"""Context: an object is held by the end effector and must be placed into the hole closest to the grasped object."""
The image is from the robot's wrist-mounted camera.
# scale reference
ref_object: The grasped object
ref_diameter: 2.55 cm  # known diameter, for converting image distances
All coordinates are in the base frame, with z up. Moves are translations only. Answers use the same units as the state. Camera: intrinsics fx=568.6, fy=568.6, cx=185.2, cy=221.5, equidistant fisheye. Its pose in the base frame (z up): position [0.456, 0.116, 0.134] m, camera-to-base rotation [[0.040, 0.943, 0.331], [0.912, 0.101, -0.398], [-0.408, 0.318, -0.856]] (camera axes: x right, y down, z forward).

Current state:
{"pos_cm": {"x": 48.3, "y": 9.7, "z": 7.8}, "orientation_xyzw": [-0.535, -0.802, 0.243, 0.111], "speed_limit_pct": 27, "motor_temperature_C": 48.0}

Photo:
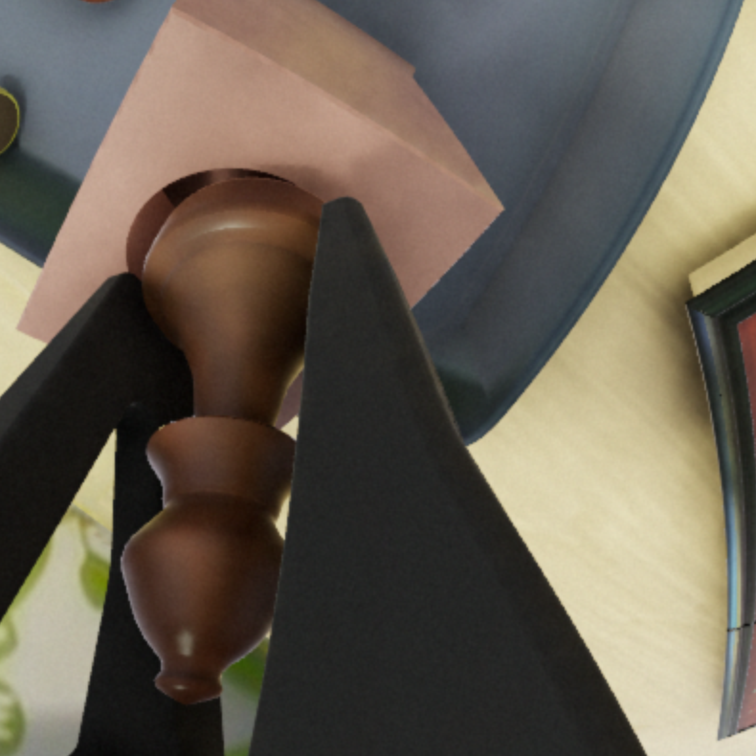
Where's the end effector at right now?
{"x": 48.3, "y": 9.7, "z": 7.8}
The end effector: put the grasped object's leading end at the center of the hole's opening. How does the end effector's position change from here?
{"x": 0.2, "y": -0.4, "z": -0.3}
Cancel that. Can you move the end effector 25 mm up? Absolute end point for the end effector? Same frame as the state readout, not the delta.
{"x": 48.3, "y": 9.7, "z": 10.3}
